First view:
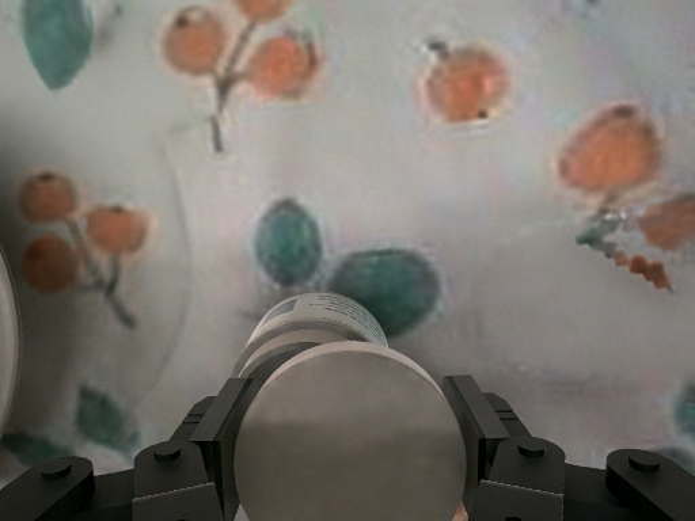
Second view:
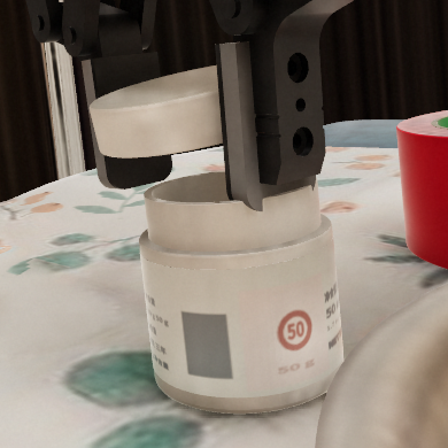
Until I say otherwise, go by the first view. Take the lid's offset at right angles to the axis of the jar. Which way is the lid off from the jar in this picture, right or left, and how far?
Right, 11.3 mm
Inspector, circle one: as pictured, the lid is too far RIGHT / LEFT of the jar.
Right
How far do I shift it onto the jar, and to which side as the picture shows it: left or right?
11.3 mm to the left
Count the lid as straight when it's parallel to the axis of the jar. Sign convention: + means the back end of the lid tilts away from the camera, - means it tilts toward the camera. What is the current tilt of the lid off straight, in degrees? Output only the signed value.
-7.8
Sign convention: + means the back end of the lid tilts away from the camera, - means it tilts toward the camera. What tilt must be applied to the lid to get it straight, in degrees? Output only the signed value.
+7.8
